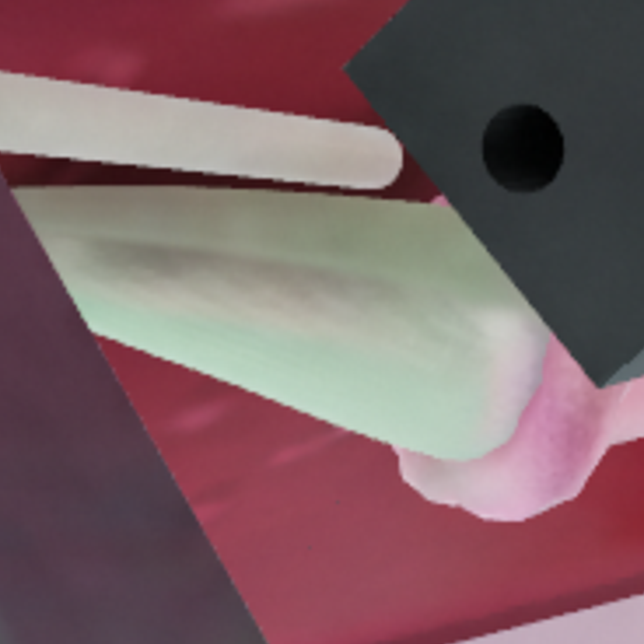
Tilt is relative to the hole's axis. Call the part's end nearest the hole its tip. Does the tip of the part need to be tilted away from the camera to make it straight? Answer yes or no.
no

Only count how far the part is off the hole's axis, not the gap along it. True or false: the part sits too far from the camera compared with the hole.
True

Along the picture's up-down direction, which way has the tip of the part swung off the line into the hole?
Downward

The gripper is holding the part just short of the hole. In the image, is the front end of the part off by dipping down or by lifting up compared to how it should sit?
down
